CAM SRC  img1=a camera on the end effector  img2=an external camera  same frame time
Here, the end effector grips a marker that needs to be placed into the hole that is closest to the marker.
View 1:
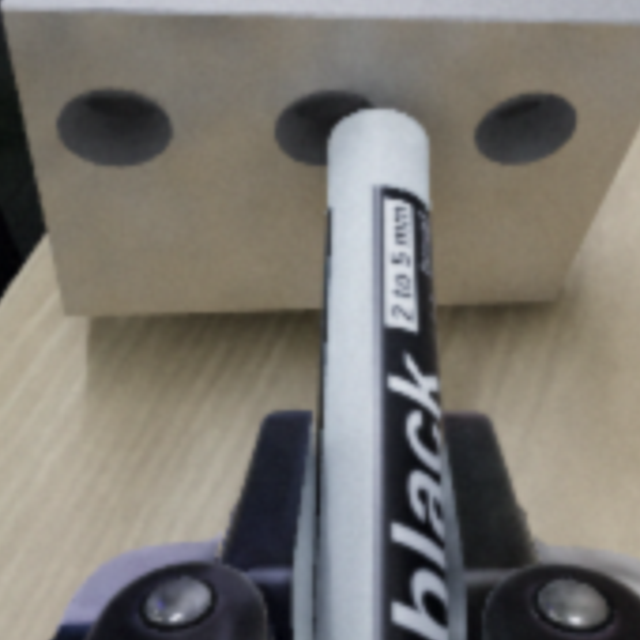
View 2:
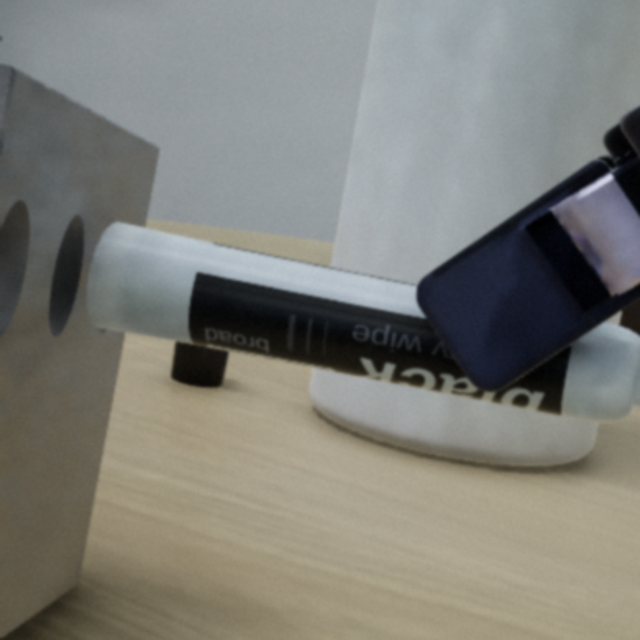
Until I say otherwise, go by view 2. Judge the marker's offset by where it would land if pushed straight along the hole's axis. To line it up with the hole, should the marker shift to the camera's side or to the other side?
the camera's side

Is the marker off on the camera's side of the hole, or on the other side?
the other side

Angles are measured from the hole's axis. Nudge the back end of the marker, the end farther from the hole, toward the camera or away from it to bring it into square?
Away from it

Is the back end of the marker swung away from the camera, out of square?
No

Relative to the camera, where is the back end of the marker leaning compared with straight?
Toward the camera

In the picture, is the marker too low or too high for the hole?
It's too high in the picture.

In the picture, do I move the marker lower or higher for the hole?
Move it lower in the picture.

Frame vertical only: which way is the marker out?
Toward the top
